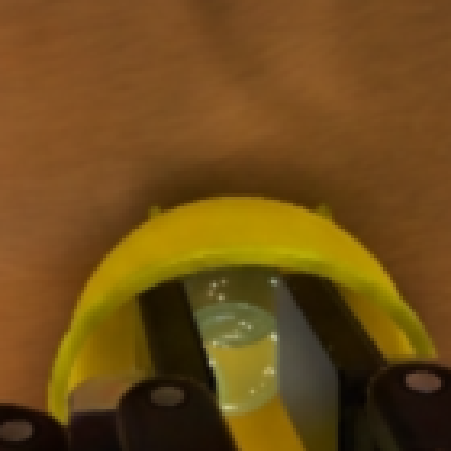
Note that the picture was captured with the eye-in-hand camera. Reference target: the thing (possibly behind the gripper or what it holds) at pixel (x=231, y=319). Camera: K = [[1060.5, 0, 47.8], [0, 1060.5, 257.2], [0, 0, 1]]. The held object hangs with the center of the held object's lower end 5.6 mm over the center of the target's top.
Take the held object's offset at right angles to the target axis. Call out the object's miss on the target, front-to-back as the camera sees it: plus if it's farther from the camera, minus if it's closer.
+2.7 mm
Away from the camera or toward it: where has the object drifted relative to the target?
Away from it
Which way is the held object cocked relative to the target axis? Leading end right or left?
Left
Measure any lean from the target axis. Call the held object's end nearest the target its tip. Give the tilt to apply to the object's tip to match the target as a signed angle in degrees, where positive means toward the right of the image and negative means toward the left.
+8.4°
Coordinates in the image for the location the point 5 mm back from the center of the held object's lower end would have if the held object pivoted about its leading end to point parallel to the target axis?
(226, 371)
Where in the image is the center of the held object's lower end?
(225, 352)
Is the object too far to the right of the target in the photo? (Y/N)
N
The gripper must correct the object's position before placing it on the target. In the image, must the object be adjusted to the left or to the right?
To the right
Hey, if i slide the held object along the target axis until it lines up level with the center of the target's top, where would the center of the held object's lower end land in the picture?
(223, 332)
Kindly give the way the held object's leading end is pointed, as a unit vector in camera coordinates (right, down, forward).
[-0.03, -0.36, 0.93]
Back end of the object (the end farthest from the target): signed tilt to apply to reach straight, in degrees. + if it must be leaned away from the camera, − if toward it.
9.9°
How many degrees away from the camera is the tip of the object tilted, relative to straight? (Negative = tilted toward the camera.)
9.9°
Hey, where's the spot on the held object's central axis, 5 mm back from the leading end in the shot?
(231, 366)
